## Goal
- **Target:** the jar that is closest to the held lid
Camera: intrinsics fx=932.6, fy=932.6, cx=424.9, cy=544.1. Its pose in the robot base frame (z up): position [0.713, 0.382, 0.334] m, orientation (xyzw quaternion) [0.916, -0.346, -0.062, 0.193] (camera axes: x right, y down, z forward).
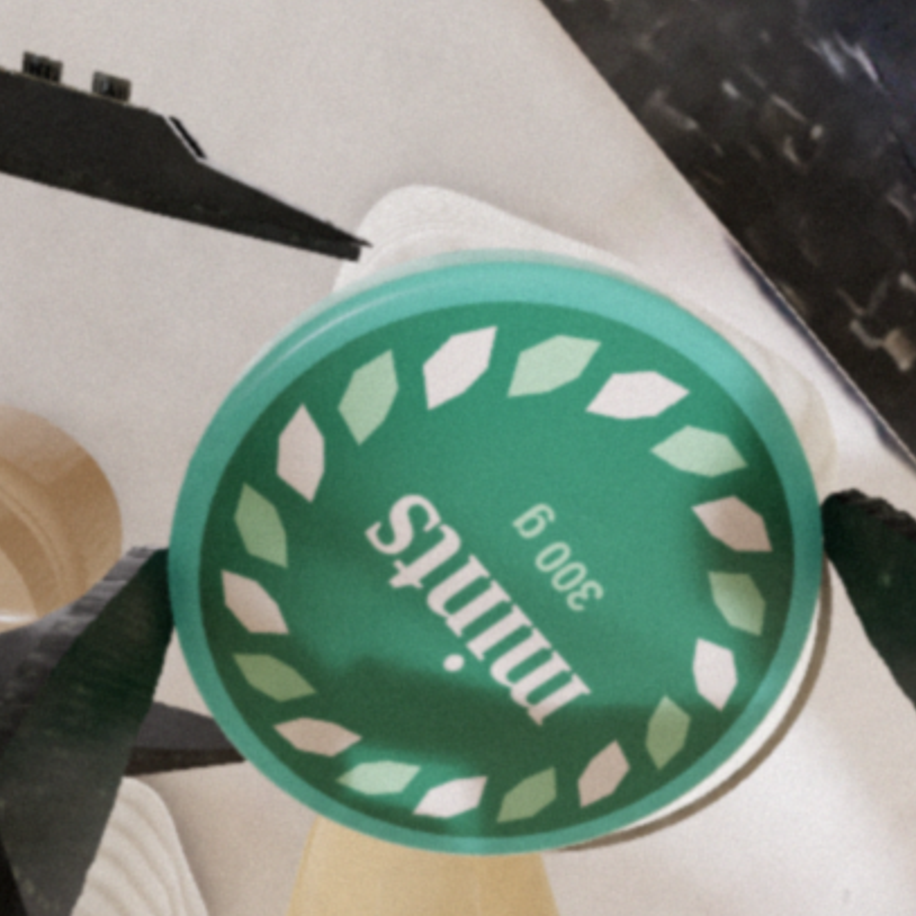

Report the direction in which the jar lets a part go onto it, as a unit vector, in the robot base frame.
[0.00, 0.00, -1.00]
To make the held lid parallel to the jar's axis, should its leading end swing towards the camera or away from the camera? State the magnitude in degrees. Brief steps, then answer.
If it were straight, the held lid would be seen about 25° from end-on
It's seen about 25° from end-on
Its rear end leans 25 - 25 = 0°
Answer: 0°
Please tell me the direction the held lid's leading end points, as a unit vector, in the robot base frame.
[0.00, 0.00, -1.00]
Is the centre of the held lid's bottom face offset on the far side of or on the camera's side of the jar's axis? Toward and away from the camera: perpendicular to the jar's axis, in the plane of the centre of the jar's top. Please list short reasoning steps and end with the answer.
Leading end at (489, 563), jar at (565, 643)
Gap along the axis ≈ 7.8 mm
Pushed straight on, it lands at (484, 542)
Its miss has a component of 118.5 px towards the camera
Scale that way ≈ 5.67 px/mm
Offset = 118.5 / 5.67 = 20.9 mm
Answer: Camera's side
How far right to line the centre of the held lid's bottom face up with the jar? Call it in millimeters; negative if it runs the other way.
+8.1
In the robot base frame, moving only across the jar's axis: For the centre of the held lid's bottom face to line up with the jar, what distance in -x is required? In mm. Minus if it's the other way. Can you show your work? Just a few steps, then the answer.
Move right ≈ 8.1 mm, along [0.90, -0.43, 0.00]
Move away from the camera ≈ 20.9 mm, along [-0.43, -0.90, 0.00]
x: 8.1 × 0.9 + 20.9 × -0.43 = -1.7 mm
Answer: +1.7
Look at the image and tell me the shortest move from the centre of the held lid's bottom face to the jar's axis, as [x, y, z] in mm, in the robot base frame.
[-1.7, -22.3, 0.0]
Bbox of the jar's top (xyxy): [299, 383, 833, 851]
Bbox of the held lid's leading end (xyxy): [184, 249, 793, 806]
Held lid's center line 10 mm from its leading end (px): (494, 594)
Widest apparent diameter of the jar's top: 540 px
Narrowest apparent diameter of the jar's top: 464 px
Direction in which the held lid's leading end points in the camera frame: [-0.01, -0.40, 0.92]
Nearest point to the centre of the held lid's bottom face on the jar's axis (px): (573, 669)
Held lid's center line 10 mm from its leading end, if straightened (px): (495, 594)
